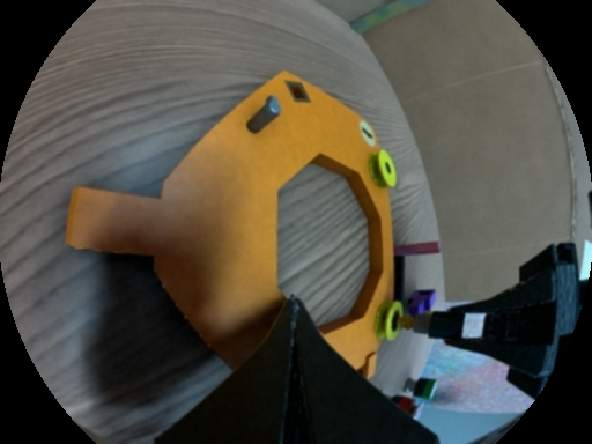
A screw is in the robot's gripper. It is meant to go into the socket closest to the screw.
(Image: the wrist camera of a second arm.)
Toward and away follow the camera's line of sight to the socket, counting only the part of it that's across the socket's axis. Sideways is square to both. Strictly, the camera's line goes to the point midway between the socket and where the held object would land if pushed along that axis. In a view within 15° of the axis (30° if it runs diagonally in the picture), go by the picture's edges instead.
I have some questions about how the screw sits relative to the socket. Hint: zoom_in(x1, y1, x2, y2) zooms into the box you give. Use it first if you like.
zoom_in(370, 260, 490, 380)
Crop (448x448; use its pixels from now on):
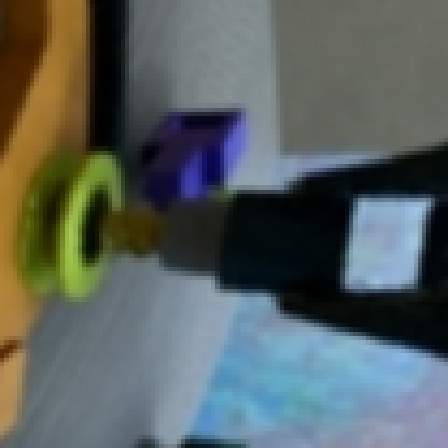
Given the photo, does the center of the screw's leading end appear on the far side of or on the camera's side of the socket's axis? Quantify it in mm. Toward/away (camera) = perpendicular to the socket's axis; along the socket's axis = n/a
Unclear from this view: somewhere between 10.0 mm to the camera's side and 3.0 mm to the far side. I'd look again from closer, or from another side.
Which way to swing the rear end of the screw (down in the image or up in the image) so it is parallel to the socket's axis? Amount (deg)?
up, 1 deg
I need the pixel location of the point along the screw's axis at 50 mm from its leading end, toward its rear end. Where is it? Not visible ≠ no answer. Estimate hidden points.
[333, 245]
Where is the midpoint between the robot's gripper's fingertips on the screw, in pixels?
[289, 243]
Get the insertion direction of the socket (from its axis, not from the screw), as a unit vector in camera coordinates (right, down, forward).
[-0.66, 0.13, 0.74]
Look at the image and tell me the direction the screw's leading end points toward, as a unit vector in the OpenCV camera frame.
[-0.66, 0.11, 0.74]
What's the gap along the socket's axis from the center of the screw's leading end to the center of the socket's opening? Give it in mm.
4.6 mm
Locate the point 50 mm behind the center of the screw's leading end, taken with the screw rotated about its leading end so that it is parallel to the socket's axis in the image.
[334, 240]
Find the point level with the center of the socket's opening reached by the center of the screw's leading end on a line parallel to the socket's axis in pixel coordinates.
[87, 224]
